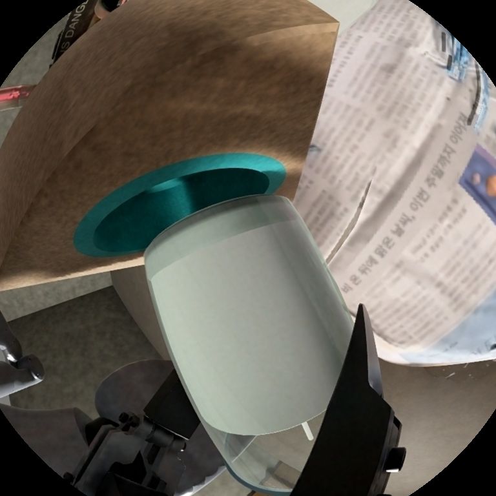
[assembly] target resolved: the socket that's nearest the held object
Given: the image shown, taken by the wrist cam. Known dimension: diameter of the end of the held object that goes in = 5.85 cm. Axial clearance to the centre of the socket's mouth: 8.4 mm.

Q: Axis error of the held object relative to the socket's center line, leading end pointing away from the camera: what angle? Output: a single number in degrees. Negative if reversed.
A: 6
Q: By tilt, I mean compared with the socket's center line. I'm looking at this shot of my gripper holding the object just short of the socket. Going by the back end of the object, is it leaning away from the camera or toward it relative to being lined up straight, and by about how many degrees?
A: Toward the camera, 6°
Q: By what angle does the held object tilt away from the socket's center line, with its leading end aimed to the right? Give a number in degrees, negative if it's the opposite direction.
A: 0
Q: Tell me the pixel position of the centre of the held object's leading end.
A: (217, 231)
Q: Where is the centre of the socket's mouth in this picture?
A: (183, 219)
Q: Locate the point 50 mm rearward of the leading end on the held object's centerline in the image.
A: (272, 362)
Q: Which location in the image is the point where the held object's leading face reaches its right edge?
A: (285, 207)
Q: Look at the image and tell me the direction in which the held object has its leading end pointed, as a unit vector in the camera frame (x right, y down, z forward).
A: [-0.38, -0.92, 0.12]
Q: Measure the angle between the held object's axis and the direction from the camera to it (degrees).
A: 76 deg
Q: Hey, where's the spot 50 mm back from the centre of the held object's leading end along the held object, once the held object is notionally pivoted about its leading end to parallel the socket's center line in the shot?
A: (269, 357)
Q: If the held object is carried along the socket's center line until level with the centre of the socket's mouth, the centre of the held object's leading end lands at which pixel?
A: (209, 209)
